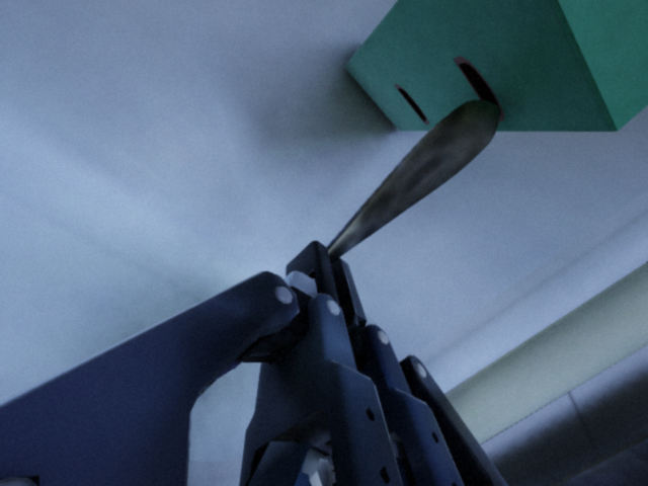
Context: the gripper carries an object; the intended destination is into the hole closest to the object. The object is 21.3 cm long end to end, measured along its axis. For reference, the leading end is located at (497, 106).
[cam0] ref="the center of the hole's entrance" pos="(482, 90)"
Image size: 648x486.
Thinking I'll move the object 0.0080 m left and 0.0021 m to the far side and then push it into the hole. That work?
Not yet. Swing the object's rear end 5° right and 4° to the near side, pivoting on its leading end. Then make that move, and guide it straight in.
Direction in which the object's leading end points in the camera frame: [0.71, -0.64, -0.30]
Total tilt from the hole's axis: 6°
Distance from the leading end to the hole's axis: 0.0083 m
